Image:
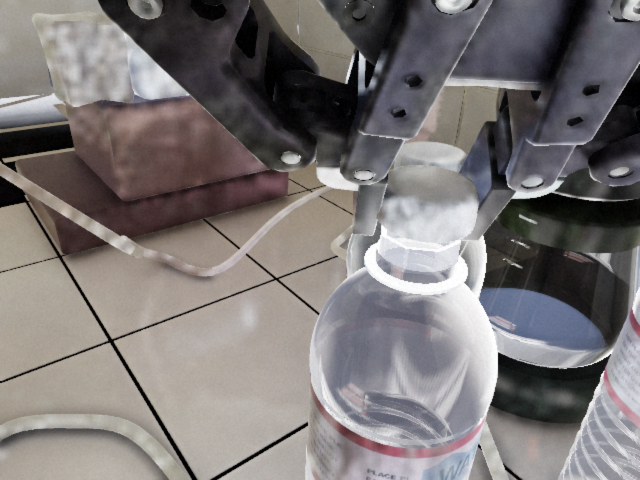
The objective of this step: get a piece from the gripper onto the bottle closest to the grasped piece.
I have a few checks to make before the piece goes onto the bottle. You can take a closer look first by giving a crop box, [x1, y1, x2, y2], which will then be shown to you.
[350, 160, 490, 300]
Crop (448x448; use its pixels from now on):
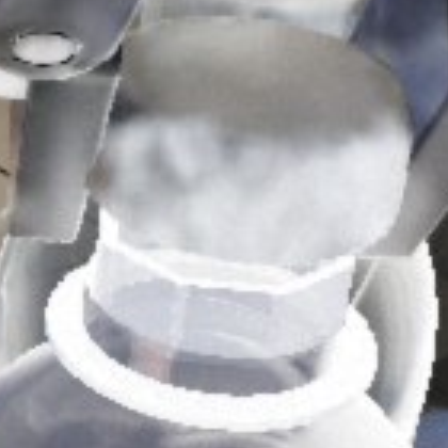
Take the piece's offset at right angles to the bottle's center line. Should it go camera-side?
Yes.
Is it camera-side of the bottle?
No.
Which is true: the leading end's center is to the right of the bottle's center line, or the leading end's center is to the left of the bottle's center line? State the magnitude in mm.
0.4 mm right
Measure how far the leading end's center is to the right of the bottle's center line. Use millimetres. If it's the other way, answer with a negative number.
0.4
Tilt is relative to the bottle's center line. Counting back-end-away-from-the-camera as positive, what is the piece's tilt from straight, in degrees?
-3 degrees
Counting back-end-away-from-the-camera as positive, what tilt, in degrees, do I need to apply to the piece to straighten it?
3 degrees
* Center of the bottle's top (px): (224, 229)
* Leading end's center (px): (236, 183)
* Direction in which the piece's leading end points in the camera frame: [-0.04, 0.84, 0.54]
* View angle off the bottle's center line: 63°
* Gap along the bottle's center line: 3.1 mm
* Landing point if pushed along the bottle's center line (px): (231, 212)
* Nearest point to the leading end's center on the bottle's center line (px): (229, 199)
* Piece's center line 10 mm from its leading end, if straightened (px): (251, 86)
